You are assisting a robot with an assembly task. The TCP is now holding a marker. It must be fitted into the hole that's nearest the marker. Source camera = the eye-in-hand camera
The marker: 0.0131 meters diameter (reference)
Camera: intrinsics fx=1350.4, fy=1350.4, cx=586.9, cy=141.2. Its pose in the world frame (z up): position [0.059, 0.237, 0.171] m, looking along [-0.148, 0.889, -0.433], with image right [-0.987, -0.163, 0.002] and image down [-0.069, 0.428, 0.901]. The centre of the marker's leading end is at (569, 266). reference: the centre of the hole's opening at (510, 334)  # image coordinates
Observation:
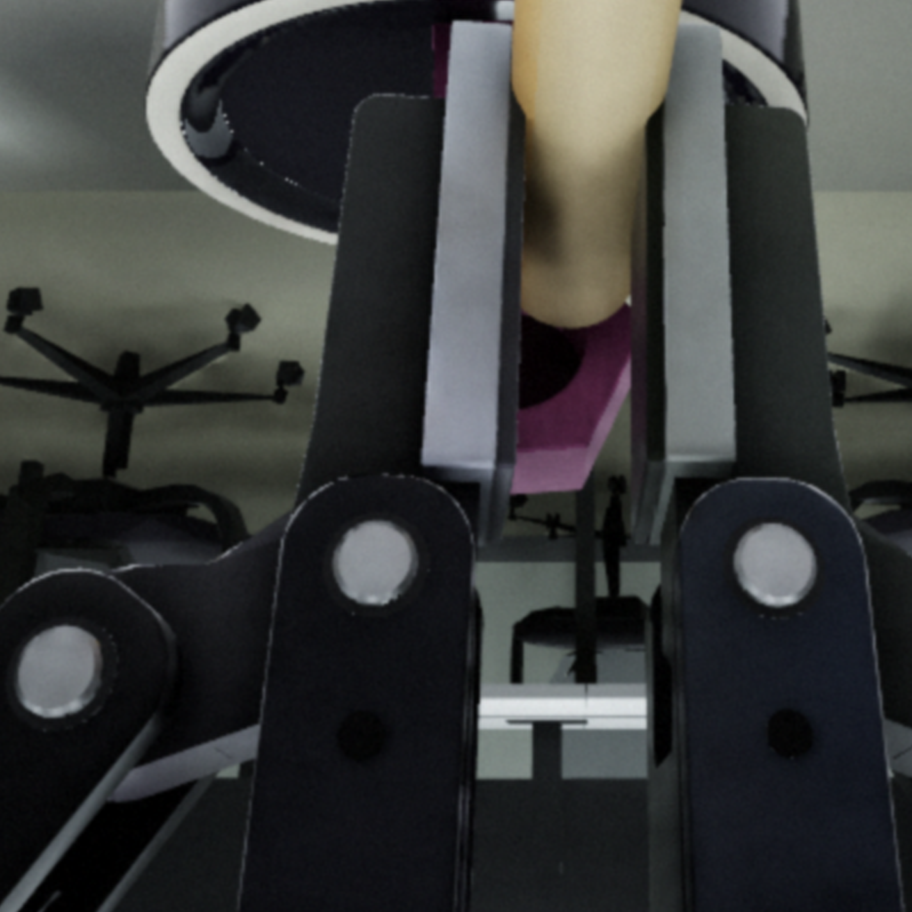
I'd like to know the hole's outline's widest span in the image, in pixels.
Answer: 154 px
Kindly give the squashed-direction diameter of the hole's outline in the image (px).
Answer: 147 px
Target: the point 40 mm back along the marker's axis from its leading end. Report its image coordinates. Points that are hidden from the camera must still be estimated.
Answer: (594, 28)
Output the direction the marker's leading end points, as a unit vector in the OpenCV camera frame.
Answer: [-0.06, 0.52, 0.86]
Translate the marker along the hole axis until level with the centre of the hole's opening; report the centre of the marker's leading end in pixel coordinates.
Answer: (569, 270)
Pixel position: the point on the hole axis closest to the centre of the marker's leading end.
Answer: (510, 330)
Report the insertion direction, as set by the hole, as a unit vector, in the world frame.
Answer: [-0.13, 0.99, 0.00]
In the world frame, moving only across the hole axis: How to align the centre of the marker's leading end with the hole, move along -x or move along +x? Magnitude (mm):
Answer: +x, 5.6 mm
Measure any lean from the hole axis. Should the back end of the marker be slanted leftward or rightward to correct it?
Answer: It should be slanted leftward.
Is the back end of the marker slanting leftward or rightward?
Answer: It slants rightward.
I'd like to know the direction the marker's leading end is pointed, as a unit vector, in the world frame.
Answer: [-0.11, 0.99, 0.09]
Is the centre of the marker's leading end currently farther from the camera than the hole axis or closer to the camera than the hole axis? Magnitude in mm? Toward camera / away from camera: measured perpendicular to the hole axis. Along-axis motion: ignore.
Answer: Farther, 6.6 mm
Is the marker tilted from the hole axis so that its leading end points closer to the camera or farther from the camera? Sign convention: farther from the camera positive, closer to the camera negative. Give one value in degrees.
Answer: -5
